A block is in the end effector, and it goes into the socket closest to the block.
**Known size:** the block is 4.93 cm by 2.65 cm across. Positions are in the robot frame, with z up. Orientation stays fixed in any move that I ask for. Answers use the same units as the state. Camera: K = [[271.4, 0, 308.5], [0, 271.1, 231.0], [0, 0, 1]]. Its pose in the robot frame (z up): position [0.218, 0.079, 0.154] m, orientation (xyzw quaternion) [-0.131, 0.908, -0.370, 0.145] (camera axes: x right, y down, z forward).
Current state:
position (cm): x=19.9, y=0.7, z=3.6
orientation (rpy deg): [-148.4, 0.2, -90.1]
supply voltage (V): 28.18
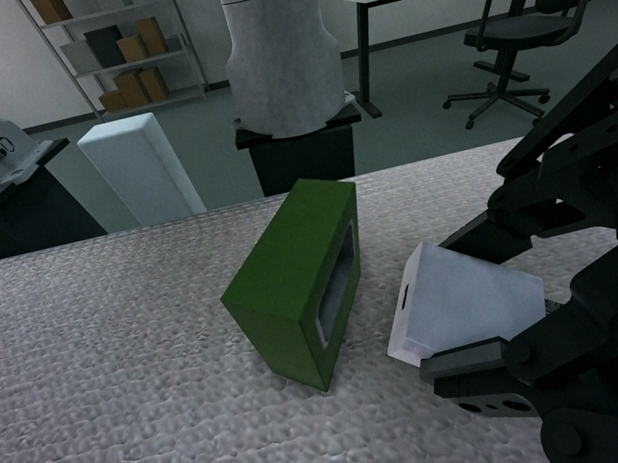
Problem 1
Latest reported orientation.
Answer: [-148.4, 0.2, -90.1]
